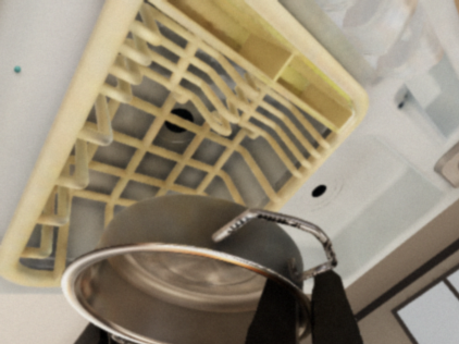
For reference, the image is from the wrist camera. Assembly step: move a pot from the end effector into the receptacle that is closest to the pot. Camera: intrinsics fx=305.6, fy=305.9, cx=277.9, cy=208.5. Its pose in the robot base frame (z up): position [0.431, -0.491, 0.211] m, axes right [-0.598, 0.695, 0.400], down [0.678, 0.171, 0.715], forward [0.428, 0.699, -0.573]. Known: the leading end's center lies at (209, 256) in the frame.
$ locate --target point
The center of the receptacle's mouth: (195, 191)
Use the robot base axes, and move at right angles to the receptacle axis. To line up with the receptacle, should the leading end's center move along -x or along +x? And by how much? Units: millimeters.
8.5 mm -x
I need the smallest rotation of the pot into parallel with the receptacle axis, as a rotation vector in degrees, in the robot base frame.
[-23, -14, 0]
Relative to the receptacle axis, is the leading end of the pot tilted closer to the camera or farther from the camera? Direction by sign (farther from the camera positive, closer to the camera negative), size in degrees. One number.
5
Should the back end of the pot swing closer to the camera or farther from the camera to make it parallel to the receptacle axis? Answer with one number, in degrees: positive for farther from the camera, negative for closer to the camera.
5
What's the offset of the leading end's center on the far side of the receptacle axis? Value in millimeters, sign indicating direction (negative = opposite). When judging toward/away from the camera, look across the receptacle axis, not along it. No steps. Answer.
7.6
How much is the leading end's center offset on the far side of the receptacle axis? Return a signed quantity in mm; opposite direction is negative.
7.6
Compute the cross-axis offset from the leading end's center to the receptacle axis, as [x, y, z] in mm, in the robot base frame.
[-8.5, -2.0, 0.0]
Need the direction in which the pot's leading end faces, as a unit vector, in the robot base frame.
[-0.23, 0.39, -0.89]
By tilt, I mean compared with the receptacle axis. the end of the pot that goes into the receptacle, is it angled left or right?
right
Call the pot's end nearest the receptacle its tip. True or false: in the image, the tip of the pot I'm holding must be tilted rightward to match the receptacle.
False
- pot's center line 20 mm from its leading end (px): (199, 294)
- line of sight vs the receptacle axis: 46 degrees
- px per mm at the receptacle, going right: 1.9
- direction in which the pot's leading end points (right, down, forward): [0.05, -0.73, 0.68]
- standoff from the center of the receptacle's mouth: 36.9 mm
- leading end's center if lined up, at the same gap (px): (214, 245)
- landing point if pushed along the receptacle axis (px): (191, 202)
